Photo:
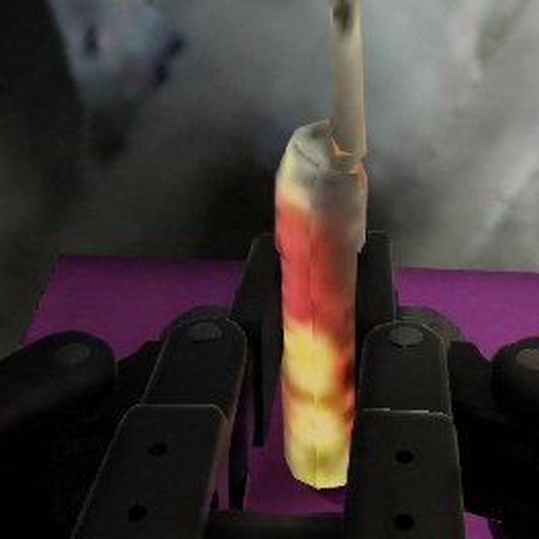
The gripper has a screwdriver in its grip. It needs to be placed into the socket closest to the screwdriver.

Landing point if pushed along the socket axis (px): (325, 462)
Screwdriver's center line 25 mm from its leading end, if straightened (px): (340, 352)
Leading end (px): (326, 453)
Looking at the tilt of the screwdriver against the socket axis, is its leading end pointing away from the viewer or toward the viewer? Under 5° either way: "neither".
neither
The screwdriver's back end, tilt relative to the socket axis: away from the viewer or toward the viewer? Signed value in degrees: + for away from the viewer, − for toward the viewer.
-3
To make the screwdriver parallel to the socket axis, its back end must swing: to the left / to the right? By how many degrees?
8° right
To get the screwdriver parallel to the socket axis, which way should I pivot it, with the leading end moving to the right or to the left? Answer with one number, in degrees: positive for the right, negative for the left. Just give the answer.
-8
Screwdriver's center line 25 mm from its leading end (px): (323, 353)
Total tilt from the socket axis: 8°
